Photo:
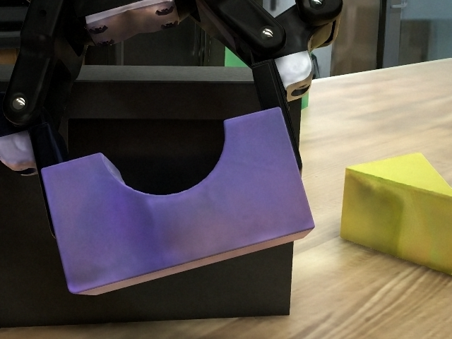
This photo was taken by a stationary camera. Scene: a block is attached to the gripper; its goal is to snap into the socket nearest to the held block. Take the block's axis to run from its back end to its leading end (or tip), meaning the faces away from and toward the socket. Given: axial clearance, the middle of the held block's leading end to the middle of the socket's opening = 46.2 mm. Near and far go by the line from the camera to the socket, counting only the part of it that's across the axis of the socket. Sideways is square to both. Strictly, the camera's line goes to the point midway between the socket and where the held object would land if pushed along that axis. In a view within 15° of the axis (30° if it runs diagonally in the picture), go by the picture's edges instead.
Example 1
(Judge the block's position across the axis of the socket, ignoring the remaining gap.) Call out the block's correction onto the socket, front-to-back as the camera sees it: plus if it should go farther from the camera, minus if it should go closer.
-4 mm

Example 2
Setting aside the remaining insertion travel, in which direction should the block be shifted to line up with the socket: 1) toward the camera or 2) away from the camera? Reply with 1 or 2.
1

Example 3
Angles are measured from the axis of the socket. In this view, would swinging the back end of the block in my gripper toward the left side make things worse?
Yes

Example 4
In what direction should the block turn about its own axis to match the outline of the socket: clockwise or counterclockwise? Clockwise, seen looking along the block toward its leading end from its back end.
clockwise

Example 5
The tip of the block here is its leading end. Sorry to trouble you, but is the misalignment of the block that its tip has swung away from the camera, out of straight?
Yes

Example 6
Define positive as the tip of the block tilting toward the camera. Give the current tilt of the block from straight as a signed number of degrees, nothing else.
-26.0
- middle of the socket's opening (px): (165, 168)
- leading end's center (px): (183, 211)
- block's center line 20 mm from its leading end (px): (178, 204)
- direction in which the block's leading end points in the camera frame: [0.03, 0.15, 0.99]
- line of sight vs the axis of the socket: 15.7°
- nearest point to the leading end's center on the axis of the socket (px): (179, 201)
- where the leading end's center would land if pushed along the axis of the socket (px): (169, 176)
